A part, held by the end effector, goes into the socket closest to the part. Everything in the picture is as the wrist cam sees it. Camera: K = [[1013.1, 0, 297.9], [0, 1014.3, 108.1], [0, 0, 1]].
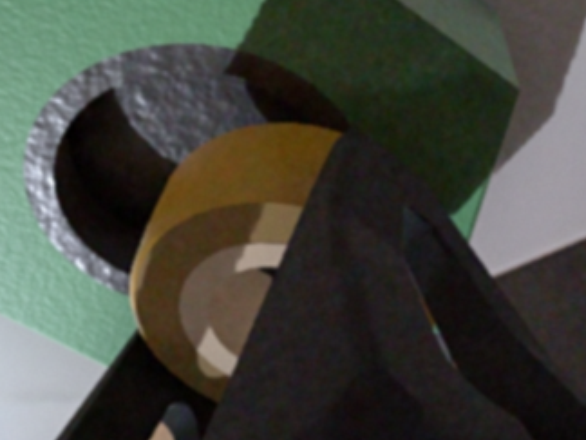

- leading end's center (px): (297, 235)
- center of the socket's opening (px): (197, 190)
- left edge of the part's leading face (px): (160, 212)
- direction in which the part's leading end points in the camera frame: [0.14, -0.54, 0.83]
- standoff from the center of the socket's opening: 5.7 mm
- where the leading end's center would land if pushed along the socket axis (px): (297, 210)
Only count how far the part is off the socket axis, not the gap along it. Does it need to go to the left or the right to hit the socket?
left
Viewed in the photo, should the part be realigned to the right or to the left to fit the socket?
Left
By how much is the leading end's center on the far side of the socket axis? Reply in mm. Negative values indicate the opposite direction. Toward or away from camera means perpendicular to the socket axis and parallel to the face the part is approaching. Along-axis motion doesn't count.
2.6
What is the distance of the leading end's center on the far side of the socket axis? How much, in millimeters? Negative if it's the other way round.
2.6
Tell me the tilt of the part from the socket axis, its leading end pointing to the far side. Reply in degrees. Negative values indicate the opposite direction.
1.7
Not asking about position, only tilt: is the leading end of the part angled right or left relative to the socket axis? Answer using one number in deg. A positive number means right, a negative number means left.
7.7
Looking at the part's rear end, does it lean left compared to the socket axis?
yes
